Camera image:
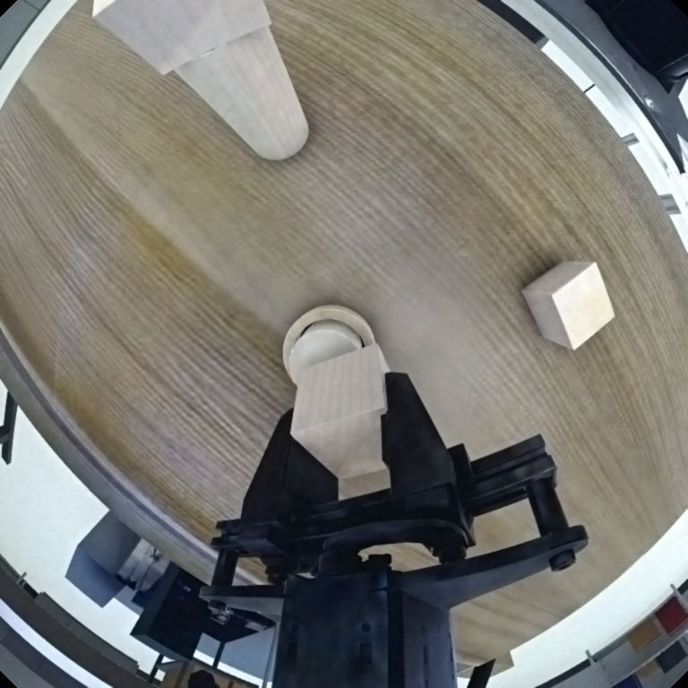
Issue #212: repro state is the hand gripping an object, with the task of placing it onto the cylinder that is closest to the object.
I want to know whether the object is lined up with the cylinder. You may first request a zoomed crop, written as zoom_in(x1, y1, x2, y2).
zoom_in(220, 260, 480, 520)
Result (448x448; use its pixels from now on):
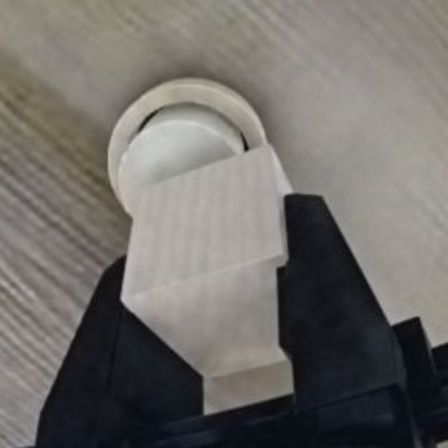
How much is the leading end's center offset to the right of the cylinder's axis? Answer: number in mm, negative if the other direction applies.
12.1
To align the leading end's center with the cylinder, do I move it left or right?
left
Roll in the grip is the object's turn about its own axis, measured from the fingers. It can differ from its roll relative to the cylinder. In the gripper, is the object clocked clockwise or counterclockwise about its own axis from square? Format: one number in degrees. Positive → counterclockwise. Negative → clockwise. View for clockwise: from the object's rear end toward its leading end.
-5
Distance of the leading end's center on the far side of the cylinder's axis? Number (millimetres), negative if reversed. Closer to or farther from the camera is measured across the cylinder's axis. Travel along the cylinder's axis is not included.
2.3
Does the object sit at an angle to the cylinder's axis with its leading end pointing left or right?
left
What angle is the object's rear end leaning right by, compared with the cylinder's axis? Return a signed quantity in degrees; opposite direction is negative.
6
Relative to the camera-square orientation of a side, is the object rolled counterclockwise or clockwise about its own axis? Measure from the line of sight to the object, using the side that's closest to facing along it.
counterclockwise
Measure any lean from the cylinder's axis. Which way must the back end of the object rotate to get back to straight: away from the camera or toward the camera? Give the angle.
Toward the camera, 22°
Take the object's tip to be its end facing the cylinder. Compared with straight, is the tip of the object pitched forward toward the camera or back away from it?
The tip is pitched forward toward the camera.
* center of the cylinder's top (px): (180, 183)
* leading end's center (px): (230, 215)
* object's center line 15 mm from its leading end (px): (231, 268)
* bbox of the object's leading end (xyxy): [137, 141, 315, 275]
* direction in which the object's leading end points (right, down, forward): [0.01, -0.58, 0.81]
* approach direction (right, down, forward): [0.05, -0.22, 0.97]
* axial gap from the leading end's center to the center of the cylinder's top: 8.5 mm
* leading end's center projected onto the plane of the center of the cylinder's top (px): (231, 203)
